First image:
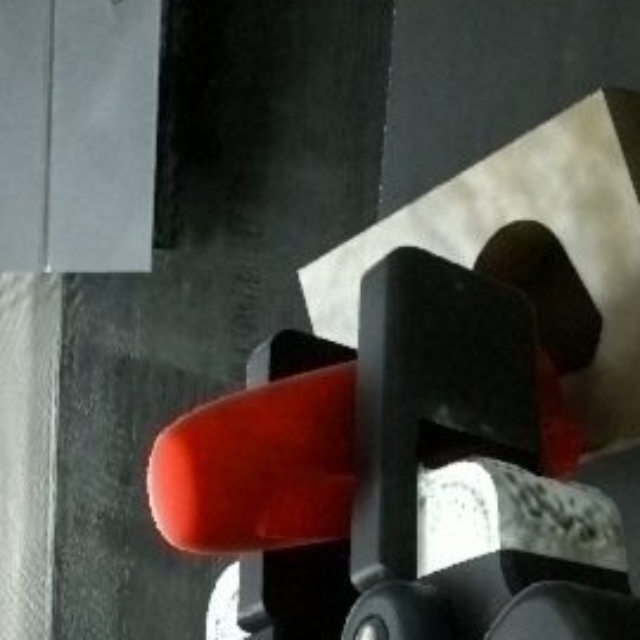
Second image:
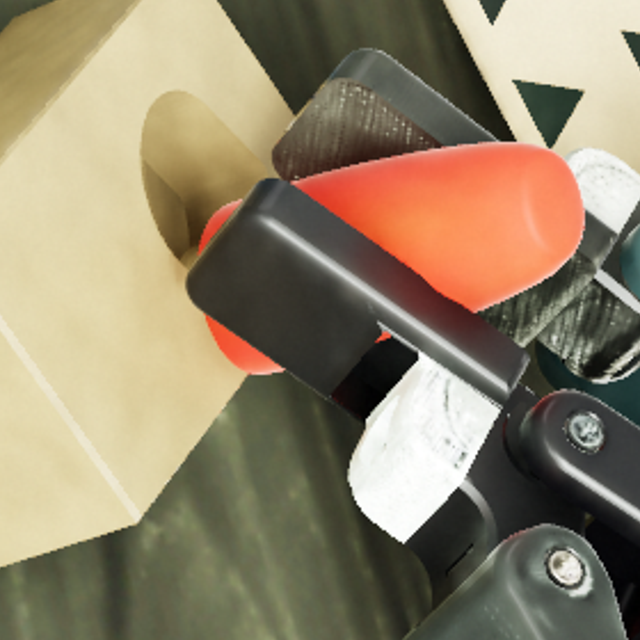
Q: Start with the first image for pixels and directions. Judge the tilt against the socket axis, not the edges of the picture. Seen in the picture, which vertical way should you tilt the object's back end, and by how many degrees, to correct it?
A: Up, 2°
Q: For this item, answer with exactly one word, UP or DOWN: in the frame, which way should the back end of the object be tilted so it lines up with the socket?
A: UP
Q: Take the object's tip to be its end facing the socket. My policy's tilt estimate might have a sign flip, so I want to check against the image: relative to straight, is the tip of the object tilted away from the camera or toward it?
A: The tip is tilted toward the camera.
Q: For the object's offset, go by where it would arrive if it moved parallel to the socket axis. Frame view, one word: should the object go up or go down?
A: up
